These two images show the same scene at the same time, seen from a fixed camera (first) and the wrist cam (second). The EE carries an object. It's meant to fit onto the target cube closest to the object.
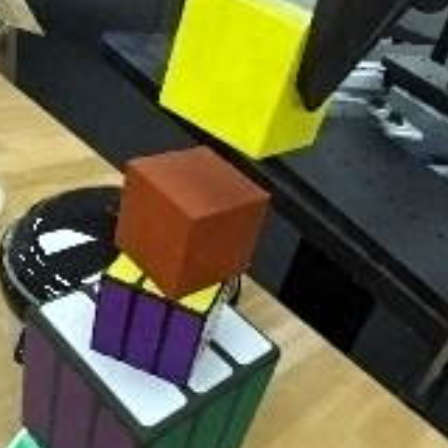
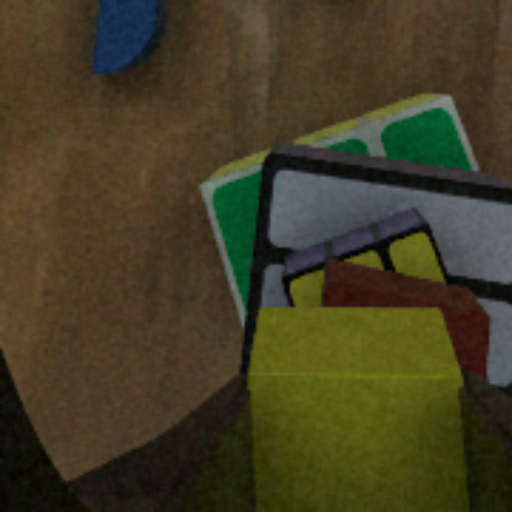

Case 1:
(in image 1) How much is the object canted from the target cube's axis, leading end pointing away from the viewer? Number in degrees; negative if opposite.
-5.7
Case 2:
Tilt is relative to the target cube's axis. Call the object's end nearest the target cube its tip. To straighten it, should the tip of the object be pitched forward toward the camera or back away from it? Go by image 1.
The tip should be pitched back away from the camera.
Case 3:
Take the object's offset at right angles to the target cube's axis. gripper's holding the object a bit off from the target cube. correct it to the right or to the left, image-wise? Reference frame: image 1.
to the left
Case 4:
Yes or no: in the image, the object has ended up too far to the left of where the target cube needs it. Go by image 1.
No
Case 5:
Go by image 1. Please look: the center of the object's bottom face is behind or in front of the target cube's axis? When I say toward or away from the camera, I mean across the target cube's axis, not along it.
In front
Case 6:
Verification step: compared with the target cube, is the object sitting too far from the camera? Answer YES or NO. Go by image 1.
NO
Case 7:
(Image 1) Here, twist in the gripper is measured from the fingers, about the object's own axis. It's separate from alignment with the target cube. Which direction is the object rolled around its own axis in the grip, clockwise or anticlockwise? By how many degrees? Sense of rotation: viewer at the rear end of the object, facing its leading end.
1.0 degrees clockwise
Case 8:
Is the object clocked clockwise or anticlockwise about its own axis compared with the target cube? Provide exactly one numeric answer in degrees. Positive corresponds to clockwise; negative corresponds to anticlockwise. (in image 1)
-11.2
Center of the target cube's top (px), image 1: x=200, y=177
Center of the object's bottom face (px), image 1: x=238, y=125
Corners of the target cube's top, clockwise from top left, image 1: x=125, y=159, x=206, y=144, x=273, y=195, x=193, y=218
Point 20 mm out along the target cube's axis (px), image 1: x=220, y=101
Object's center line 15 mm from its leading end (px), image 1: x=262, y=58
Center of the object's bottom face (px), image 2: x=353, y=407
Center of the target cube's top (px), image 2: x=398, y=390
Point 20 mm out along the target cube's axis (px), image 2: x=408, y=429
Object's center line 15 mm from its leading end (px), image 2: x=357, y=457
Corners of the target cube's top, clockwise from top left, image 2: x=326, y=279, x=492, y=315, x=476, y=510, x=302, y=468
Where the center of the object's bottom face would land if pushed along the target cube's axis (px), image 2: x=350, y=375
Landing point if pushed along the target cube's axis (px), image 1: x=219, y=194
